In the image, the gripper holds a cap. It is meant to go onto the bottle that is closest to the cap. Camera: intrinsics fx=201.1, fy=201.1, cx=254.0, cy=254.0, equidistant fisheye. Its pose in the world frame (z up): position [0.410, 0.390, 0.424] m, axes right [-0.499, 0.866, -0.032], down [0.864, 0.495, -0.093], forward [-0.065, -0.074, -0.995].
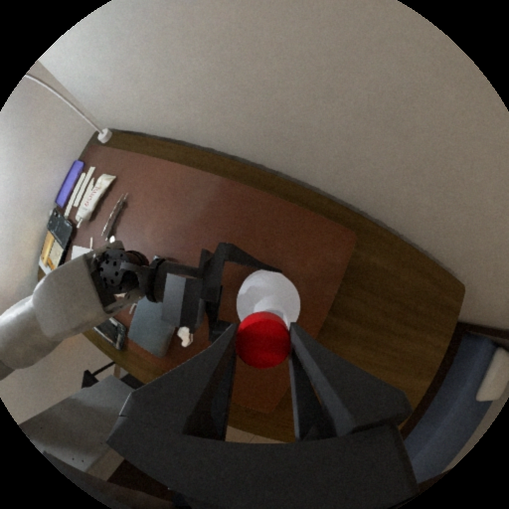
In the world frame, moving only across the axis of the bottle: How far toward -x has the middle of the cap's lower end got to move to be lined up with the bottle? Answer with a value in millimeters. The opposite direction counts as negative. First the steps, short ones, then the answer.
Move to the right ≈ 7.4 mm, along [-0.50, 0.87, 0.00]
Move toward the bottom of the picture ≈ -0.3 mm, along [0.87, 0.50, 0.00]
x: 7.4 × -0.5 + -0.3 × 0.87 = -4.0 mm
Answer: +4.0
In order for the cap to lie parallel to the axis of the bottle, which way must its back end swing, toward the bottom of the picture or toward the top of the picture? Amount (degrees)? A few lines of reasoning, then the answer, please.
Leading end at [263, 335]
10 mm back along its center line: [263, 341]
If it were straight, that would be at [263, 340]
The difference has a component of 1.1 px toward the bottom of the picture
At about 1.64 px/mm, that's 1.1 / 1.64 = 0.7 mm
Its back end leans asin(0.7 / 10) = 4° that way, so its leading end points toward the top of the picture
Answer: up, 4°
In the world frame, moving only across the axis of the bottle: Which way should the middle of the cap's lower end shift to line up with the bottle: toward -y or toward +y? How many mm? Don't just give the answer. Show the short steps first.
Move to the right ≈ 7.4 mm, along [-0.50, 0.87, 0.00]
Move toward the bottom of the picture ≈ -0.3 mm, along [0.87, 0.50, 0.00]
y: 7.4 × 0.87 + -0.3 × 0.5 = 6.3 mm
Answer: +y, 6.3 mm
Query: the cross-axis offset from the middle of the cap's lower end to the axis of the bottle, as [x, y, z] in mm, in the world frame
[-3.9, 6.3, 0.0]
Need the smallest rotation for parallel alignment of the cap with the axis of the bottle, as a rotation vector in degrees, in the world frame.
[2, -3, 0]
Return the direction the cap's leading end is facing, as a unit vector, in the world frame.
[-0.06, -0.04, -1.00]
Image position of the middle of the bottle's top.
[272, 324]
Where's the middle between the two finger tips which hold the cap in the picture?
[263, 332]
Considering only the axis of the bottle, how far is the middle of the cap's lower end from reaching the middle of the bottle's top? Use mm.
Hard to tell when looking along the axis: probably 22 to 38 mm. A look from the side would settle it.
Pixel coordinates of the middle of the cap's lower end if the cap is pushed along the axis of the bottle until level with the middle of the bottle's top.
[262, 324]
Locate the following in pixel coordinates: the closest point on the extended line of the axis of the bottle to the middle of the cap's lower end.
[275, 334]
